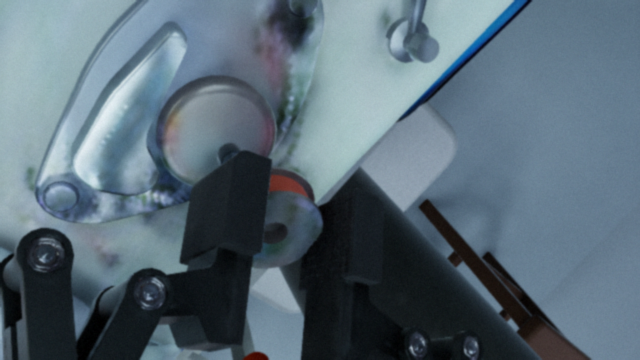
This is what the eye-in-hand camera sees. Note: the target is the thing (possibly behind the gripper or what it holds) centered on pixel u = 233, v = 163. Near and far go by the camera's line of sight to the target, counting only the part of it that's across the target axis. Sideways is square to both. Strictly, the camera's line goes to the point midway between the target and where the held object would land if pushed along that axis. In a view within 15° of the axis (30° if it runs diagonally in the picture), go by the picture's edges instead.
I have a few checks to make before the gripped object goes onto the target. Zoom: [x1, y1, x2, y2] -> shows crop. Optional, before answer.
[190, 120, 330, 260]
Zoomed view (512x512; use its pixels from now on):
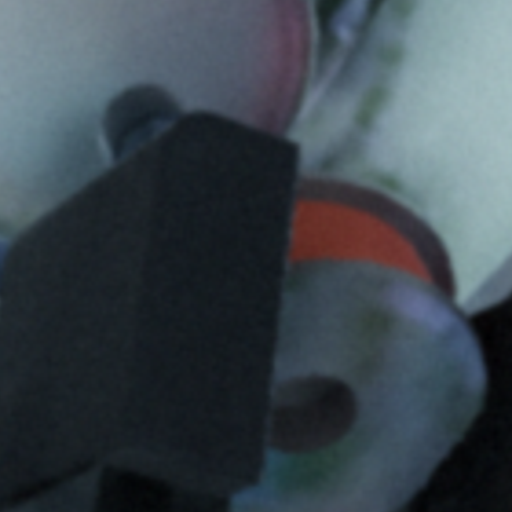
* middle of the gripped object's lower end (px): (276, 310)
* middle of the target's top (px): (159, 157)
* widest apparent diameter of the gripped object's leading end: 361 px
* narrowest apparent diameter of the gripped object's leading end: 264 px
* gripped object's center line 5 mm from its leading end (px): (290, 367)
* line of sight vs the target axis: 29 degrees
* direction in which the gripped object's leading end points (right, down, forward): [-0.22, -0.63, 0.75]
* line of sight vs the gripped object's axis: 42 degrees
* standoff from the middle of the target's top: 0.52 cm
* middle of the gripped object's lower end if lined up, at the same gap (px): (180, 196)
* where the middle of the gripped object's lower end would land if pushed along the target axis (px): (253, 269)
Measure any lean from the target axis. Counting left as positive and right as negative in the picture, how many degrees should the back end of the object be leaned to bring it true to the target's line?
-11°
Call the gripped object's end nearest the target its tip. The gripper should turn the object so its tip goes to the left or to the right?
So the tip goes to the left.
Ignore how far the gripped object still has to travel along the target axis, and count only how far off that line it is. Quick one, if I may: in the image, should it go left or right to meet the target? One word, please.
left
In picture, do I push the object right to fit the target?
No
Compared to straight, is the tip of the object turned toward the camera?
Yes
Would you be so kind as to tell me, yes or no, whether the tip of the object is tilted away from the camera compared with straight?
No
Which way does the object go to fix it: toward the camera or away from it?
Toward the camera, 9.9 mm.
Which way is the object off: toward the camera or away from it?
Away from the camera, 9.9 mm.
